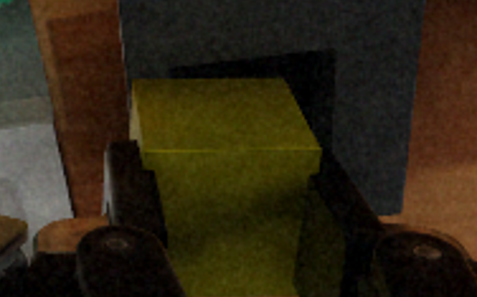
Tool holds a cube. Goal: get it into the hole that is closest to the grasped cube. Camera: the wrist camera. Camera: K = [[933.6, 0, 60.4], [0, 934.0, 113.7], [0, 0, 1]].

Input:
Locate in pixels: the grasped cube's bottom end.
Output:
(203, 146)
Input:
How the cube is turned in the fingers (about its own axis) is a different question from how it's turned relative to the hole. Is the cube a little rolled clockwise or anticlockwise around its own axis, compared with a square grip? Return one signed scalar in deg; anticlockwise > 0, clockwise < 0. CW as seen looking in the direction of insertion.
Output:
2
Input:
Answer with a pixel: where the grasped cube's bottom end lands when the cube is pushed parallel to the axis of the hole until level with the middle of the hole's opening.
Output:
(201, 137)
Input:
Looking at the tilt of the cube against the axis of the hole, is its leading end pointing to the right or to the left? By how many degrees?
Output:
2° left
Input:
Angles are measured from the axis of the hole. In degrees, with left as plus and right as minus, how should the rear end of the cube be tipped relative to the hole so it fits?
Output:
+2°
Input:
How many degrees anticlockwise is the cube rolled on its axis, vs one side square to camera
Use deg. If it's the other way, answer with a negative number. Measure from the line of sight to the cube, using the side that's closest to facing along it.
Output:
-18
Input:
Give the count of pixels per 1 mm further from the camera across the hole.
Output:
4.0
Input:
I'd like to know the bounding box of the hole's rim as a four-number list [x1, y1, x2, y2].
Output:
[168, 48, 336, 196]
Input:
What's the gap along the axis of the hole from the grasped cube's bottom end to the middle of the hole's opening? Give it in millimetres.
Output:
3.0 mm
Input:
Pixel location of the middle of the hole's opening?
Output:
(252, 126)
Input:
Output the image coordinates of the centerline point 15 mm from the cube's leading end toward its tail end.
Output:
(214, 186)
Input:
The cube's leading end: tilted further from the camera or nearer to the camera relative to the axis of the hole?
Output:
further
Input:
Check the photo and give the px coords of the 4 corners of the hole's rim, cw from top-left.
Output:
(168, 67), (336, 48), (330, 180), (177, 196)
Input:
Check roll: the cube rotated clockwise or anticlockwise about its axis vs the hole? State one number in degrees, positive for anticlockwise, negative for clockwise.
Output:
-7
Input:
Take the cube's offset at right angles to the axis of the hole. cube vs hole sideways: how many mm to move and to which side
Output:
10.3 mm, right
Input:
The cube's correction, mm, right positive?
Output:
10.3 mm
